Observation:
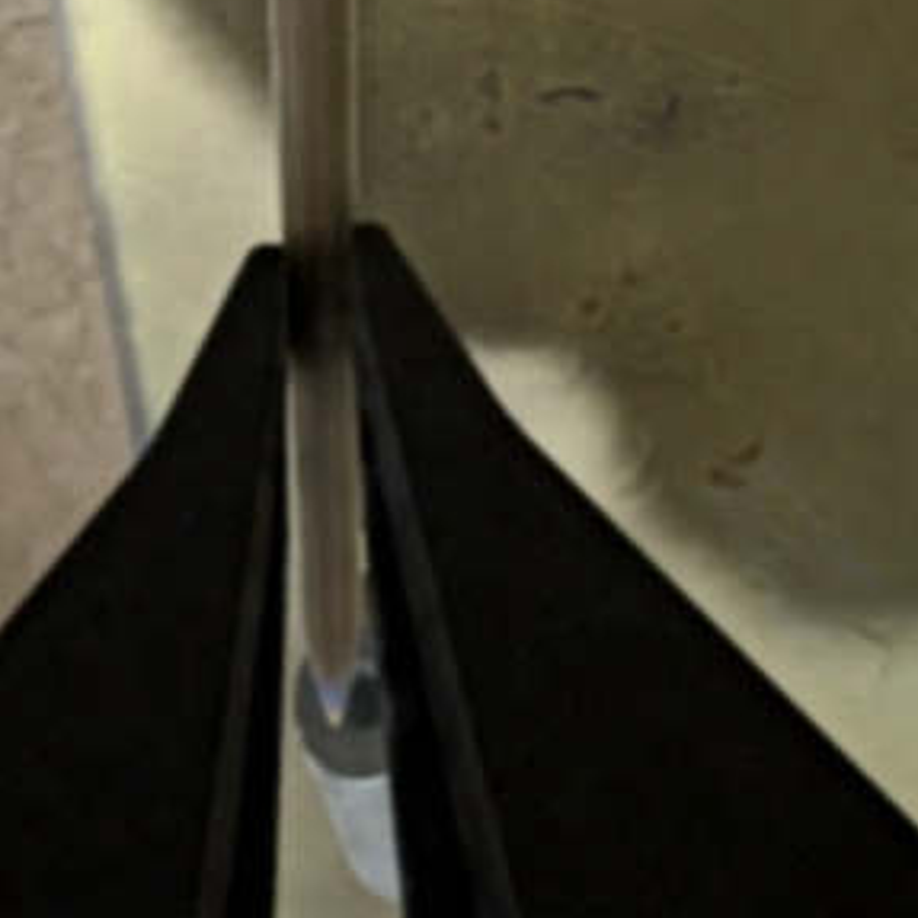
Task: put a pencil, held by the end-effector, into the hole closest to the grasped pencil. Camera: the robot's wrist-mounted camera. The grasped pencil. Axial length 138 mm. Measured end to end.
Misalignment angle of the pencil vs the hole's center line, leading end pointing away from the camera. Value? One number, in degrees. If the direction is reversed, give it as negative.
0

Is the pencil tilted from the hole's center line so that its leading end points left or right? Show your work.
Leading end at (335, 717)
50 mm back along its center line: (325, 454)
If it were straight, that would be at (249, 486)
The difference has a component of 82.7 px right
At about 9.59 px/mm, that's 82.7 / 9.59 = 8.6 mm
Its tail end leans asin(8.6 / 50) = 10° that way, so its leading end points left
Final answer: Left

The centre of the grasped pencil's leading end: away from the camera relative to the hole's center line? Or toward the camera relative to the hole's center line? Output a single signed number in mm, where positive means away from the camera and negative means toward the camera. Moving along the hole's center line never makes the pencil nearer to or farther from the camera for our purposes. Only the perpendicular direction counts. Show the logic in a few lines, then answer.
Leading end at (335, 717), hole at (360, 694)
Gap along the axis ≈ 4.2 mm
Pushed straight in, it lands at (341, 733)
Its miss has a component of 25.1 px toward the camera
Scale that way ≈ 8.86 px/mm
Offset = 25.1 / 8.86 = 2.8 mm
Final answer: -2.8

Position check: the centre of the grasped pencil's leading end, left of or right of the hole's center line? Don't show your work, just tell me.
Left
